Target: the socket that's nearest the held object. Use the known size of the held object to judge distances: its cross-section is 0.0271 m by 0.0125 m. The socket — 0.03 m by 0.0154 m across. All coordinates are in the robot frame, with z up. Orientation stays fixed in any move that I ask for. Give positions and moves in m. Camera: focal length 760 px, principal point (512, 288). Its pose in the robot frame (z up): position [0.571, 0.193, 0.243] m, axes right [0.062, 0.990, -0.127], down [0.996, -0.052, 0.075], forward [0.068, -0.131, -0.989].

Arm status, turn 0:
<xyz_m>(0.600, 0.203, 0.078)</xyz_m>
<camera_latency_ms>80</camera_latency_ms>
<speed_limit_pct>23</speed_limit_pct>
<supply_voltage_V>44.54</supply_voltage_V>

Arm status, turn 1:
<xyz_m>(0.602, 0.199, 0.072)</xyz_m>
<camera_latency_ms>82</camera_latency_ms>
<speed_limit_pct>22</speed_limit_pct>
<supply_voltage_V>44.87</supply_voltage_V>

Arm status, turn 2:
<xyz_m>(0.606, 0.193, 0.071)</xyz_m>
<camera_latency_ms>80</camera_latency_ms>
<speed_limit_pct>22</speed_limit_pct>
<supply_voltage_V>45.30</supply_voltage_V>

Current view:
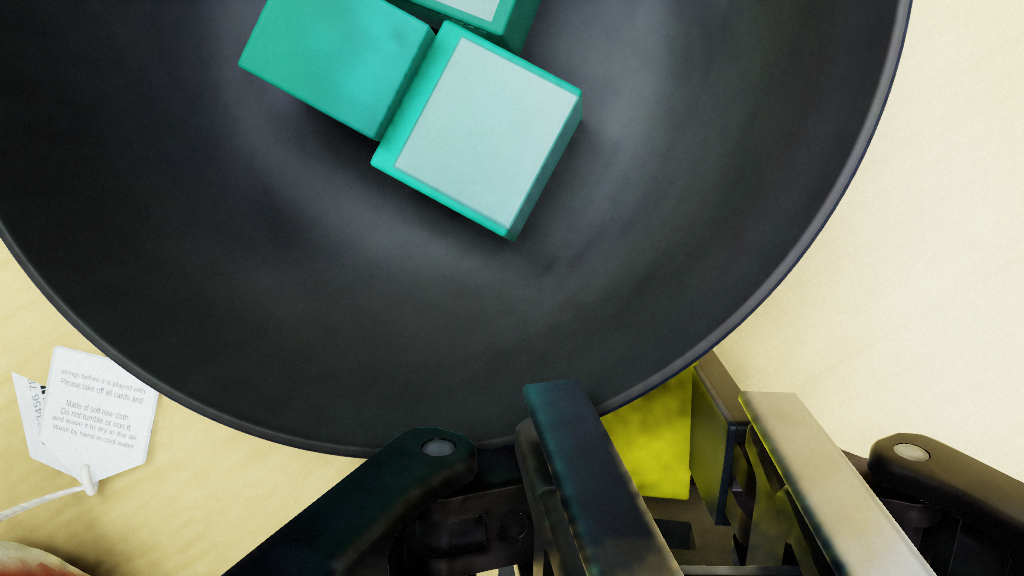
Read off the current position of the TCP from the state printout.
(0.606, 0.193, 0.071)
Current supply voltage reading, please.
45.30 V
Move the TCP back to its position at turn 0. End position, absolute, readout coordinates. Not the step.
(0.600, 0.203, 0.078)
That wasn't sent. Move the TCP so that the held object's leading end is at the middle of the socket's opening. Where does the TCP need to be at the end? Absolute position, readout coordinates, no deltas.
(0.613, 0.192, 0.077)
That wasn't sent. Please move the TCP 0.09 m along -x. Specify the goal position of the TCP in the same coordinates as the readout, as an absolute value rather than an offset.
(0.516, 0.193, 0.071)
